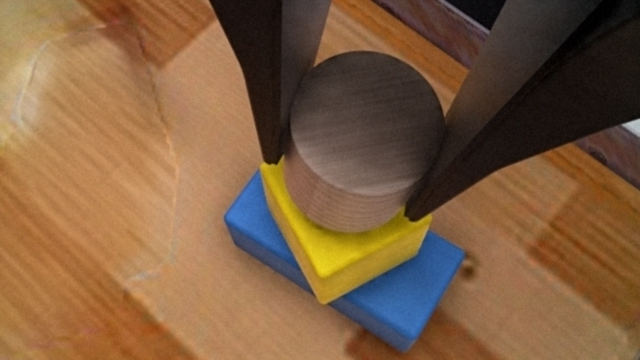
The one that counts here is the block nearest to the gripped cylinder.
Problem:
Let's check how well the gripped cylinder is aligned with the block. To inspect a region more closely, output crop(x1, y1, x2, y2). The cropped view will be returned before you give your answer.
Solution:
crop(190, 60, 490, 360)
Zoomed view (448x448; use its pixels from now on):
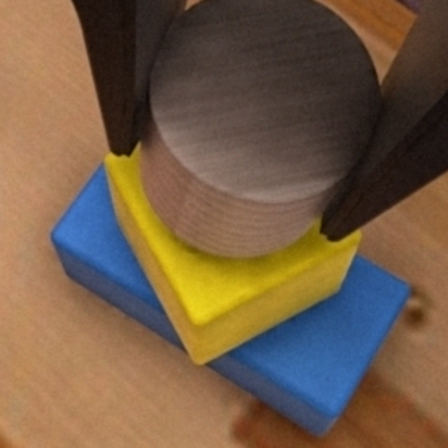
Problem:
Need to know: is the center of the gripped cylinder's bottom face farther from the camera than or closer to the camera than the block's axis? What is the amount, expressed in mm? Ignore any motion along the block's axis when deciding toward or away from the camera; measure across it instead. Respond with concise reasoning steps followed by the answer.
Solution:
Leading end at (236, 163), block at (231, 194)
Gap along the axis ≈ 6.4 mm
Pushed straight on, it lands at (234, 179)
Its miss has a component of 15.9 px farther from the camera
Scale that way ≈ 5.73 px/mm
Offset = 15.9 / 5.73 = 2.8 mm
So: 2.8 mm farther
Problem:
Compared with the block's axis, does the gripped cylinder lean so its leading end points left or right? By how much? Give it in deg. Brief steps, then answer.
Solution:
Leading end at (236, 163)
20 mm back along its center line: (255, 115)
If it were straight, that would be at (240, 106)
The difference has a component of 15.9 px right
At about 7.25 px/mm, that's 15.9 / 7.25 = 2.2 mm
Its tail end leans asin(2.2 / 20) = 6° that way, so its leading end points left
So: 6 deg left
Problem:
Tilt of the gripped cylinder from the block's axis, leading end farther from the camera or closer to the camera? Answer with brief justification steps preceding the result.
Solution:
Leading end at (236, 163)
20 mm back along its center line: (255, 115)
If it were straight, that would be at (240, 106)
The difference has a component of 7.2 px closer to the camera
At about 6.51 px/mm, that's 7.2 / 6.51 = 1.1 mm
Its tail end leans asin(1.1 / 20) = 3° that way, so its leading end points farther from the camera
So: farther
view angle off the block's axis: 21 deg
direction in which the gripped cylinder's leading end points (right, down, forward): [-0.10, 0.32, 0.94]
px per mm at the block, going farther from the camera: 5.8
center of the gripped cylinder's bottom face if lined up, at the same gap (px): (232, 179)
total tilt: 7 deg
